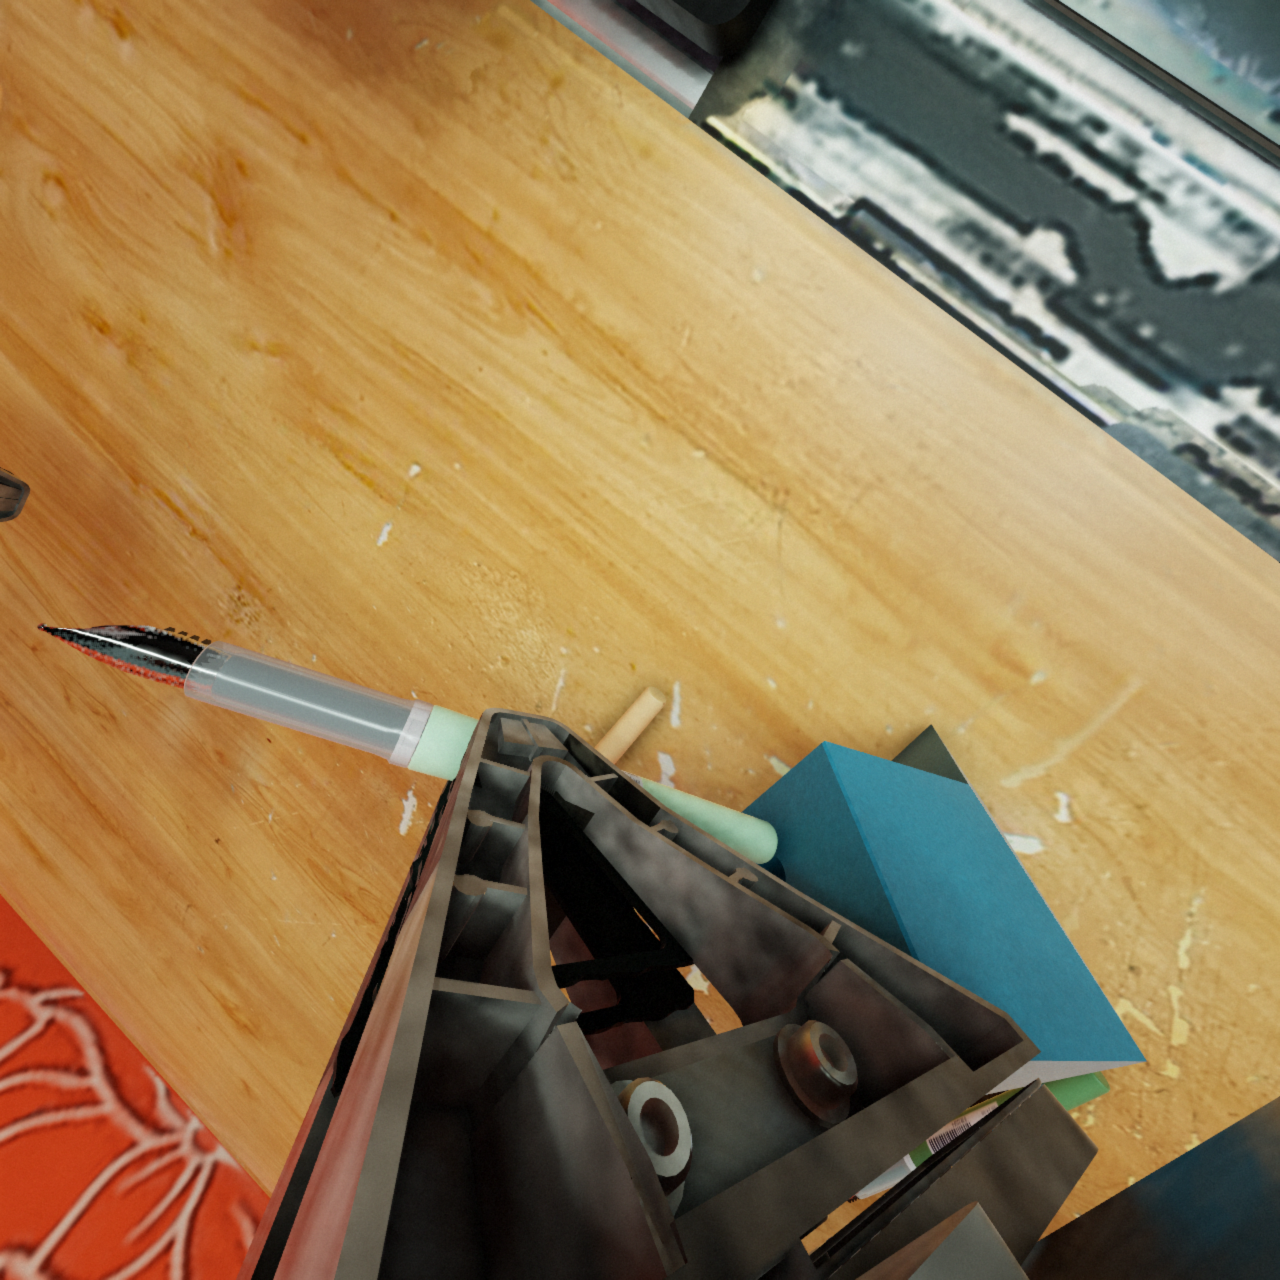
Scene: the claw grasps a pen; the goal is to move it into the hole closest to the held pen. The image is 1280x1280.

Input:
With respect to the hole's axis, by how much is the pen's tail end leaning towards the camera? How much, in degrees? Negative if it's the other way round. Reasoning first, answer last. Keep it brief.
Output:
Leading end at (765, 843)
50 mm back along its center line: (567, 781)
If it were straight, that would be at (560, 802)
The difference has a component of 2.1 px nearer to the camera
At about 1.55 px/mm, that's 2.1 / 1.55 = 1.4 mm
Its tail end leans asin(1.4 / 50) = 2° that way, so its leading end points further from the camera
Final answer: +2
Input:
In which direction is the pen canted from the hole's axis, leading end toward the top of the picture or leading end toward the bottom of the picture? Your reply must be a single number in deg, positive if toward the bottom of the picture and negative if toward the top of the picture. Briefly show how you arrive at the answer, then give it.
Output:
Leading end at (765, 843)
50 mm back along its center line: (567, 781)
If it were straight, that would be at (560, 802)
The difference has a component of 21.8 px toward the top of the picture
At about 5.39 px/mm, that's 21.8 / 5.39 = 4.0 mm
Its tail end leans asin(4.0 / 50) = 5° that way, so its leading end points toward the bottom of the picture
Final answer: +5
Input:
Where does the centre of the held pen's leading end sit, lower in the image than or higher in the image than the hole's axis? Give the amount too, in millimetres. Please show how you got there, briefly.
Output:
Leading end at (765, 843), hole at (769, 880)
Gap along the axis ≈ 2.1 mm
Pushed straight in, it lands at (772, 844)
Its miss has a component of 35.8 px toward the top of the picture
Scale that way ≈ 4.72 px/mm
Offset = 35.8 / 4.72 = 7.6 mm
Final answer: Higher, 7.6 mm
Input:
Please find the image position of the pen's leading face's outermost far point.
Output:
(752, 841)
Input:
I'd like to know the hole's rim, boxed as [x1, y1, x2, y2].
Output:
[753, 854, 785, 907]
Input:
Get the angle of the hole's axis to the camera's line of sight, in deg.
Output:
50°
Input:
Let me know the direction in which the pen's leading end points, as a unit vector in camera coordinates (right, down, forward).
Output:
[0.86, 0.38, 0.35]
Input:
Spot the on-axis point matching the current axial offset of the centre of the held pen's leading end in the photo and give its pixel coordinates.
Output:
(761, 879)
